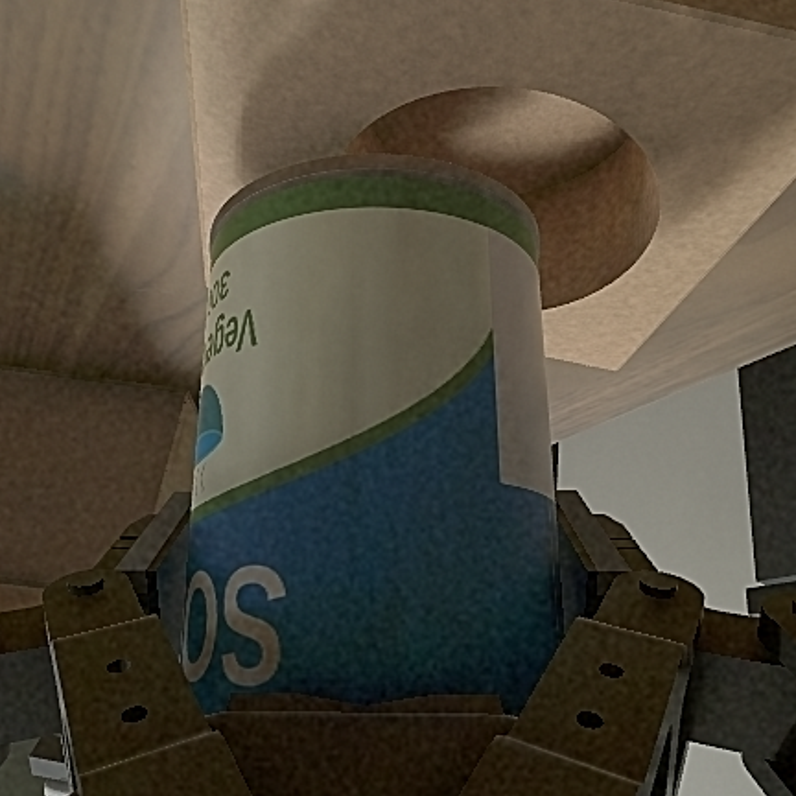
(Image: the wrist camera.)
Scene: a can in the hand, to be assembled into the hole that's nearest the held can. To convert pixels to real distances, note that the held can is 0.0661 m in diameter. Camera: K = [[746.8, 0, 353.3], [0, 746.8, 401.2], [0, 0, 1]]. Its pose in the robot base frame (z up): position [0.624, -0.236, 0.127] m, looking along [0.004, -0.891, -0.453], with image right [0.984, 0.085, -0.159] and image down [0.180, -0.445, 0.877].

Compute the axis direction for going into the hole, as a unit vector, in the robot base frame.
[0.00, 0.00, -1.00]
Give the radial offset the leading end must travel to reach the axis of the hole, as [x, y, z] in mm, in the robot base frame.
[22.2, 2.5, 0.0]
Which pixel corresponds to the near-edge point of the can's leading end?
(378, 152)
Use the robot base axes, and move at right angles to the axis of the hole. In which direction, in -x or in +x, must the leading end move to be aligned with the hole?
+x
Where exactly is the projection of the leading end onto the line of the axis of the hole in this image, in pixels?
(482, 265)
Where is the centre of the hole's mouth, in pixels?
(487, 221)
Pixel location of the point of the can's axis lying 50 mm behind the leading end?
(372, 494)
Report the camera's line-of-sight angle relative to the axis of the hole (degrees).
48 degrees
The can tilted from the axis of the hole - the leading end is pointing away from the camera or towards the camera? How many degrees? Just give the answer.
towards, 9 degrees
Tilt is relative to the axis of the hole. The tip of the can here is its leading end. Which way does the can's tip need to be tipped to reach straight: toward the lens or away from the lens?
Away from the lens, by 9°.
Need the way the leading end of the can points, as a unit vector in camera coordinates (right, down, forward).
[0.01, -0.95, 0.31]
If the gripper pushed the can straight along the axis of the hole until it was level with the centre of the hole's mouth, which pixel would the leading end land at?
(381, 210)
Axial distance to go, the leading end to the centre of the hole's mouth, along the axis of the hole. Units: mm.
11.4 mm
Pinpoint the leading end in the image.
(373, 253)
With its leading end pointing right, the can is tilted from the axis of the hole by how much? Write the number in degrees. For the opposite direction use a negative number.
-8
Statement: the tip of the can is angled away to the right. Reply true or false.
false
